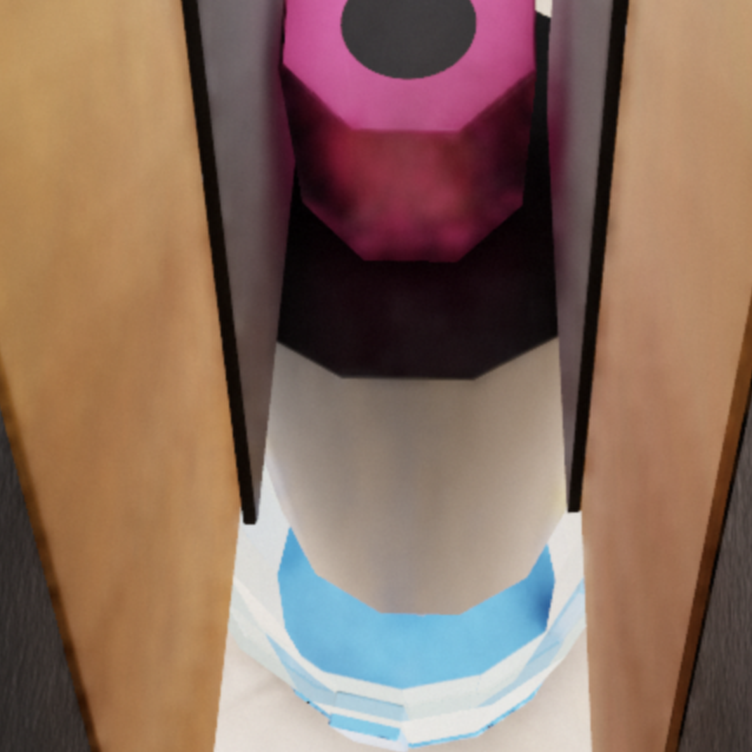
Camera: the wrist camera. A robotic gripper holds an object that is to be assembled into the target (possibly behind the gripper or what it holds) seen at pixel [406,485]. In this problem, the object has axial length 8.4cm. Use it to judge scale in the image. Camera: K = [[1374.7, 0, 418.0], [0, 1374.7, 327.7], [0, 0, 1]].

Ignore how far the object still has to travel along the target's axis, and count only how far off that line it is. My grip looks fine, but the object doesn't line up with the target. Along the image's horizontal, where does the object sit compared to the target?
To the right of it.

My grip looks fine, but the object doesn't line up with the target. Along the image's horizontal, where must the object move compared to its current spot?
To the left of it.

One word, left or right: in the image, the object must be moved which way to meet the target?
left

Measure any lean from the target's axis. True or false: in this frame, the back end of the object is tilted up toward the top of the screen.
True

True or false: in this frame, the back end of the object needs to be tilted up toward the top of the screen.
False

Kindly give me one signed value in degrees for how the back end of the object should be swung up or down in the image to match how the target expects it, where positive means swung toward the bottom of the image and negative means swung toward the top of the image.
+6°
